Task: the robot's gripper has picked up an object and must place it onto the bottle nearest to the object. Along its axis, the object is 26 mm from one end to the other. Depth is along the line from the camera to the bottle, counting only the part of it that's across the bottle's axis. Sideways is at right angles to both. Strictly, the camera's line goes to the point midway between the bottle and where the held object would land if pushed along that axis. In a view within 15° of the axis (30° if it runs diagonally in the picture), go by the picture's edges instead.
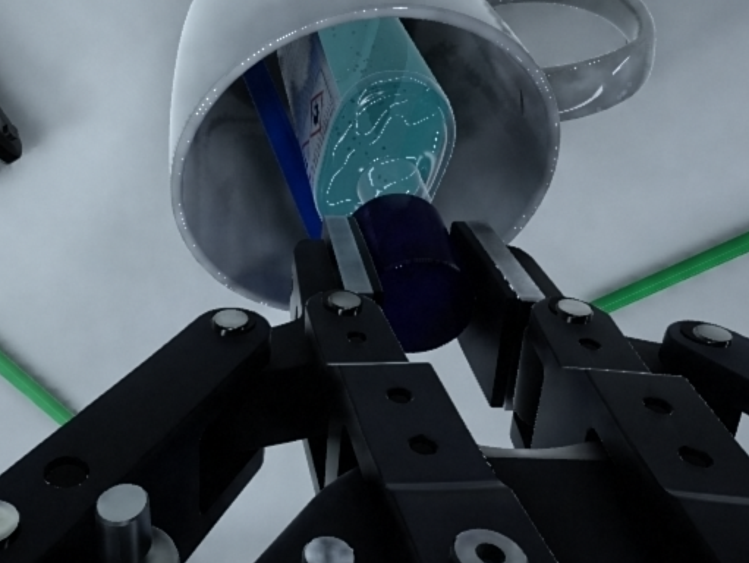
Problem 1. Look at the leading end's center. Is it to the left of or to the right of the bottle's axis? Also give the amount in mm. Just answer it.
left, 3.4 mm
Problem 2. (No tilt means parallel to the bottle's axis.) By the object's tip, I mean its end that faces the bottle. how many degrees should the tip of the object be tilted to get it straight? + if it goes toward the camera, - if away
+9°
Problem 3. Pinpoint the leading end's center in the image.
x=393, y=235
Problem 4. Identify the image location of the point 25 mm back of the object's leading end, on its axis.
x=414, y=305
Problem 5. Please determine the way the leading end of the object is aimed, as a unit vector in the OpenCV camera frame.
[0.03, -0.51, 0.86]
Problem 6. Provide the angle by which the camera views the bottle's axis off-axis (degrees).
40 degrees
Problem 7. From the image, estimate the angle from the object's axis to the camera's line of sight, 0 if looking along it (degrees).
35 degrees
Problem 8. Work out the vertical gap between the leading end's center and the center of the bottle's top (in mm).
17.3 mm
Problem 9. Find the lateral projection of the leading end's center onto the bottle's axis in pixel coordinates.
x=408, y=231
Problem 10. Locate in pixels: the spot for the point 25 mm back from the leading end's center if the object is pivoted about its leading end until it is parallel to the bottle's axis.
x=423, y=318
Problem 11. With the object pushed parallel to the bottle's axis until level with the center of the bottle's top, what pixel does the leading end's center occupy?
x=376, y=188
